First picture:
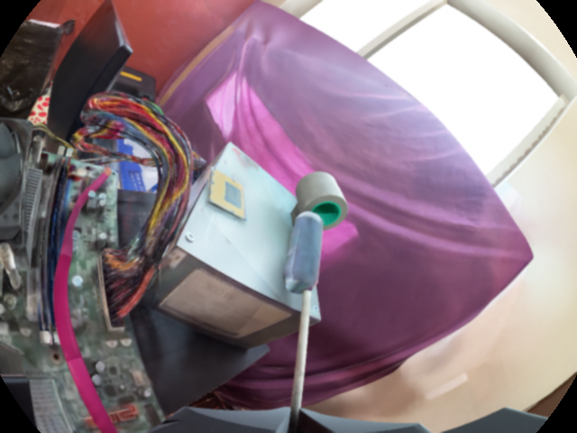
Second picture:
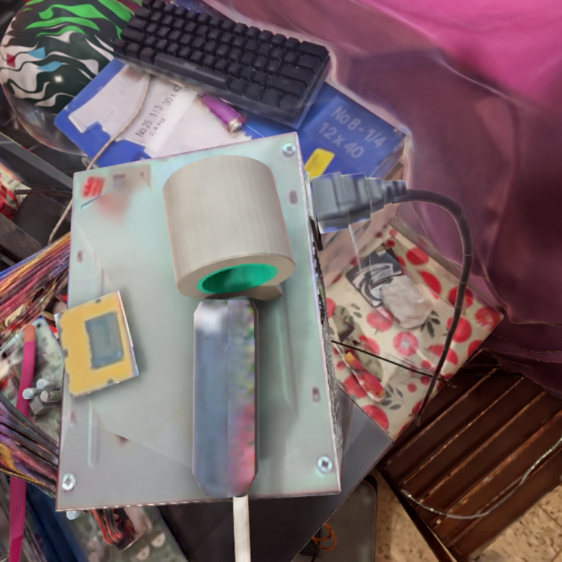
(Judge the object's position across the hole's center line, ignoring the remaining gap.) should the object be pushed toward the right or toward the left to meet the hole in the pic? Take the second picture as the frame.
toward the right
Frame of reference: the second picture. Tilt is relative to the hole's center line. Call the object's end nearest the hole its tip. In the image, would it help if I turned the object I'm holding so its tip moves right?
No
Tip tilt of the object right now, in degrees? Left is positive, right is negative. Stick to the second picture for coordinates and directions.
-10°
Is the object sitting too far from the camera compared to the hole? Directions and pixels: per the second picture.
Yes
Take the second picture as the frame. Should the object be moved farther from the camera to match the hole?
No
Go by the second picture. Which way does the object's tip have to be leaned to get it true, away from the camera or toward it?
Away
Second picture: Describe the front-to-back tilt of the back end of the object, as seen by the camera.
Leaning away from the camera
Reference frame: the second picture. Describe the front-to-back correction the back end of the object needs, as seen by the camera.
Leaning toward the camera
